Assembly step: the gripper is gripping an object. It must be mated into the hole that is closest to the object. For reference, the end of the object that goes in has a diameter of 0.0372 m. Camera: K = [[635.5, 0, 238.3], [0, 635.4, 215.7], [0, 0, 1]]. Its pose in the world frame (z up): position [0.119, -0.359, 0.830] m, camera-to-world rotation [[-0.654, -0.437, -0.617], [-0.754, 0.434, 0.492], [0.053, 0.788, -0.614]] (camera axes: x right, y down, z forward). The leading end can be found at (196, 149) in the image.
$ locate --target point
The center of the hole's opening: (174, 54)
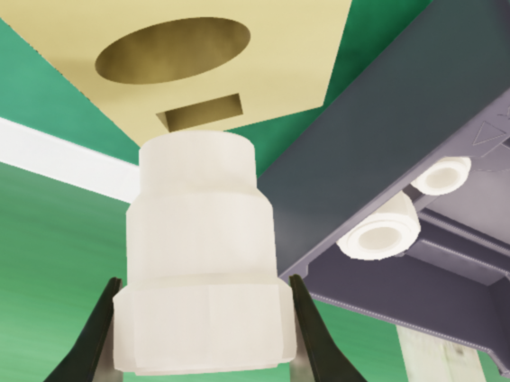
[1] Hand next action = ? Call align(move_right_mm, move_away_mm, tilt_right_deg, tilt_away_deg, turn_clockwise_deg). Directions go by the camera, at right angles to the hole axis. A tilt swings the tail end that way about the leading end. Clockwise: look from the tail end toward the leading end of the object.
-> align(-0.1, -12.8, 10, 6, 0)
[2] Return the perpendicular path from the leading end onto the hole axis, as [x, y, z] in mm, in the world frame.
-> [8.4, -6.9, 6.8]
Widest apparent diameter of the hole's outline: 159 px
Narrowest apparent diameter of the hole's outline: 59 px
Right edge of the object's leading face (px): (254, 145)
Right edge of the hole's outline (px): (250, 37)
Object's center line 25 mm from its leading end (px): (201, 243)
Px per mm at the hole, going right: 4.1
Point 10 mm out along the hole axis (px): (183, 92)
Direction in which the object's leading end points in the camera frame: [-0.06, -0.98, 0.21]
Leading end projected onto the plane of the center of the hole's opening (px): (178, 71)
